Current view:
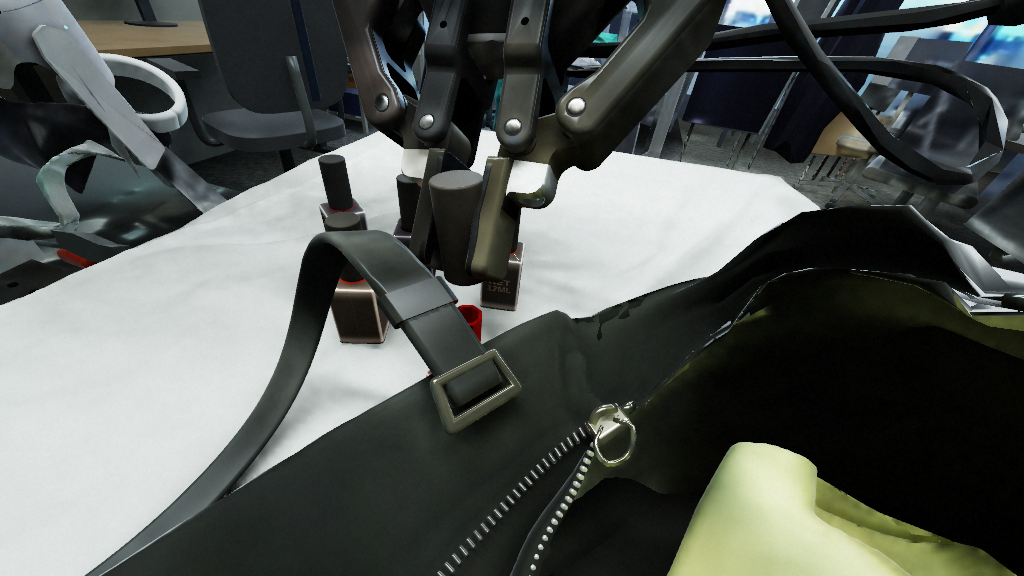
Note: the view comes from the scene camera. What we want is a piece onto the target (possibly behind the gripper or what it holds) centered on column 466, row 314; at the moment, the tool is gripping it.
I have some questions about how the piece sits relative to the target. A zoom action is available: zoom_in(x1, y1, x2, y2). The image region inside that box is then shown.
zoom_in(280, 110, 550, 380)
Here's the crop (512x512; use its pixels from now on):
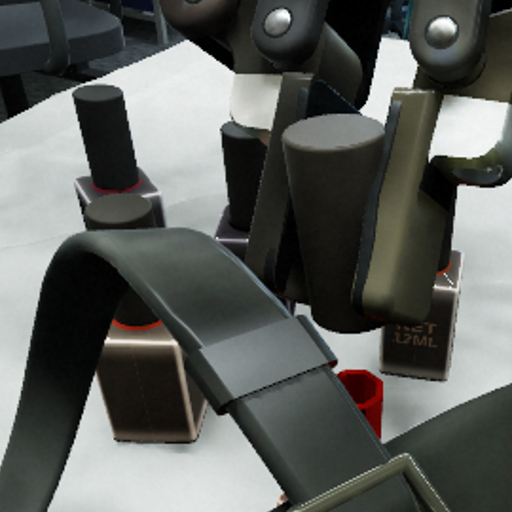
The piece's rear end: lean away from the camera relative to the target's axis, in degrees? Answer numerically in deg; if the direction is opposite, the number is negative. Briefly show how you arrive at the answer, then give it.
If it were straight, the piece would be seen about 53° from end-on
It's seen about 57° from end-on
Its rear end leans 57 - 53 = 4° further from the camera, so its lower end points nearer to the camera
Answer: 4
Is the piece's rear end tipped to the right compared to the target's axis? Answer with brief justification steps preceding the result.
Lower end at [355, 309]
30 mm back along its center line: [337, 158]
If it were straight, that would be at [358, 162]
The difference has a component of 21.1 px to the left
At about 6.12 px/mm, that's 21.1 / 6.12 = 3.4 mm
Its rear end leans asin(3.4 / 30) = 7° that way, so its lower end points to the right
Answer: no
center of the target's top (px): [354, 388]
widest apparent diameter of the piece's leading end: 89 px
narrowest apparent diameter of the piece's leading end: 48 px
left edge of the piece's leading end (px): [311, 312]
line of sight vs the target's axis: 47 degrees
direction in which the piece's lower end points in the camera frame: [0.03, 0.81, 0.59]
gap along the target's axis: 20.7 mm
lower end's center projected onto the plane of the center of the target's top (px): [354, 388]
